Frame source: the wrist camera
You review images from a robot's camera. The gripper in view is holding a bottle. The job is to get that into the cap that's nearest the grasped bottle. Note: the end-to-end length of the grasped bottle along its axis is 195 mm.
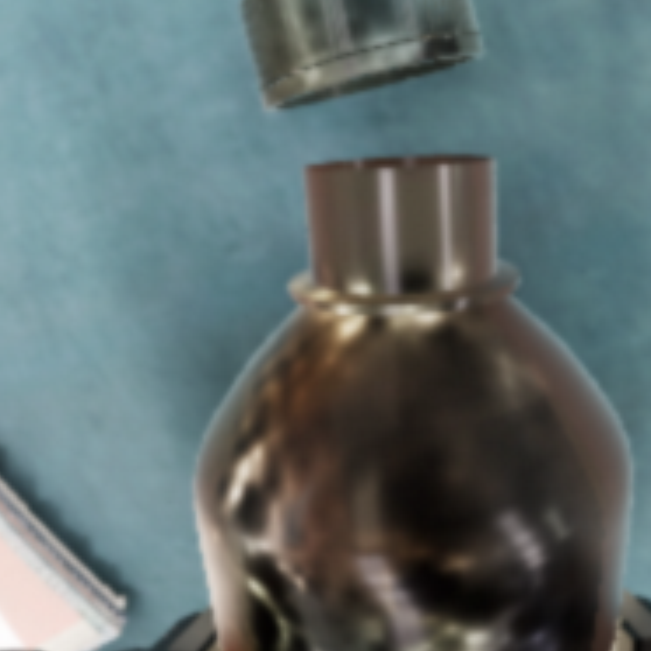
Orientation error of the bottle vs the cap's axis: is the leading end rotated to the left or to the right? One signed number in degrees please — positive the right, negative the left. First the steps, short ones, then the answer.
Leading end at (398, 161)
50 mm back along its center line: (413, 496)
If it were straight, that would be at (477, 487)
The difference has a component of 64.3 px to the left
At about 6.52 px/mm, that's 64.3 / 6.52 = 9.9 mm
Its rear end leans asin(9.9 / 50) = 11° that way, so its leading end points to the right
=> 11
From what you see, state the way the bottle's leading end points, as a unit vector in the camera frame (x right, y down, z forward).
[-0.06, -0.95, -0.30]
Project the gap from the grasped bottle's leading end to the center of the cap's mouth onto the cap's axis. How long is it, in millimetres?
11.0 mm
